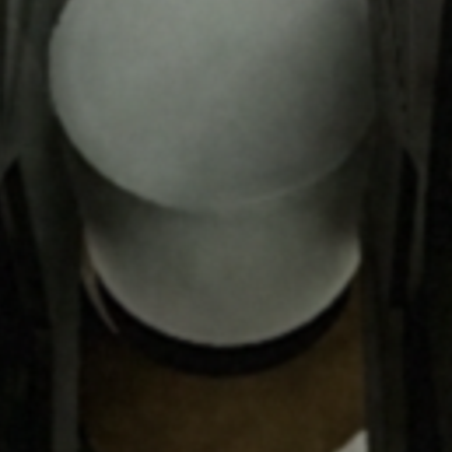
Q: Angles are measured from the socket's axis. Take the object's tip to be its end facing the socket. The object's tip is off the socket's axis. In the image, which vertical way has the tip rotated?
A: Down

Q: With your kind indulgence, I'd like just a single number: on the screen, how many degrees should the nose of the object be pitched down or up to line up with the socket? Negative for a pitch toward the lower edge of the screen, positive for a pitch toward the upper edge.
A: +13°
